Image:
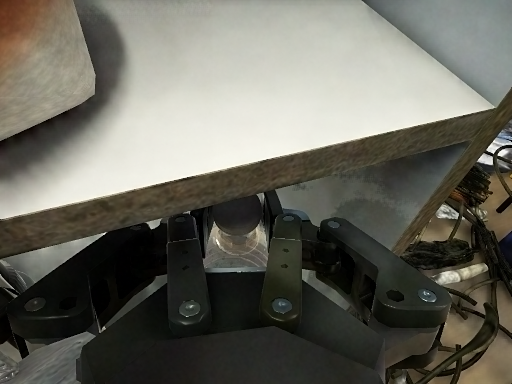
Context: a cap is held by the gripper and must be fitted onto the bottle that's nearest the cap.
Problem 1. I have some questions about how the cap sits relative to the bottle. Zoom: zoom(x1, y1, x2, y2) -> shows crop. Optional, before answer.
zoom(180, 180, 280, 280)
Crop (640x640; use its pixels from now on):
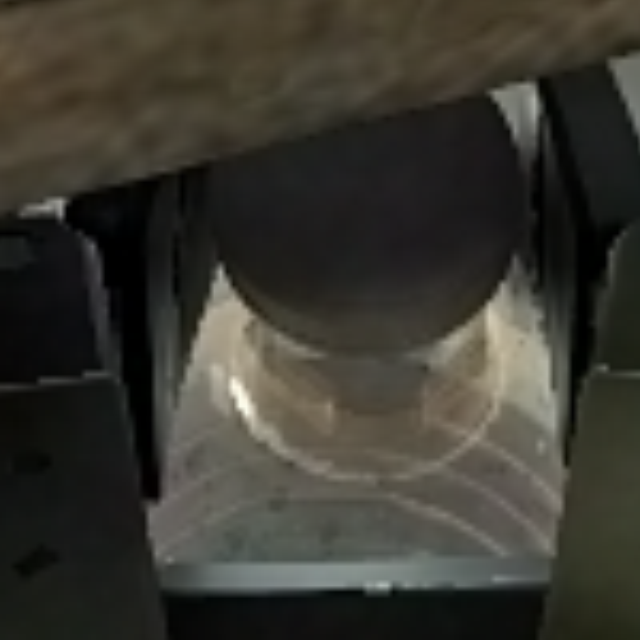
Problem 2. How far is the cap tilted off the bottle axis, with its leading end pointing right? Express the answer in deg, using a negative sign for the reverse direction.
3
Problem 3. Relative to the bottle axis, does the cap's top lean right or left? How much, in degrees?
Left, 3°
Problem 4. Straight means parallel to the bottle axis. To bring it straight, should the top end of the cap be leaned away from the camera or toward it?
Lean it 14 degrees away from the camera.
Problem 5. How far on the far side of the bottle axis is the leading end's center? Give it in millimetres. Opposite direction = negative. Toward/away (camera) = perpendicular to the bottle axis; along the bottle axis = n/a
3
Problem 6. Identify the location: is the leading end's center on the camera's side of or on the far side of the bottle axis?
Far side
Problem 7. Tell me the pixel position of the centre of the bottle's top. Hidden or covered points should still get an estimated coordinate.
[373, 304]
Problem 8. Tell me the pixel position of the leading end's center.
[367, 214]
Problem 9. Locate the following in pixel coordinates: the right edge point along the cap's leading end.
[521, 225]
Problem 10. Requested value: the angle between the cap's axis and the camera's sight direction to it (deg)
22°
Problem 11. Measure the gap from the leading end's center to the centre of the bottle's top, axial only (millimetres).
10 mm
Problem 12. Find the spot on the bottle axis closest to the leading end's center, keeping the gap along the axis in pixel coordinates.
[379, 240]
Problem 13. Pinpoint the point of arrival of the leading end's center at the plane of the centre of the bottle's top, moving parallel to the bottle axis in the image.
[361, 278]
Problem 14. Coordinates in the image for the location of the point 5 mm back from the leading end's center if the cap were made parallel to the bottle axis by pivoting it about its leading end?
[370, 179]
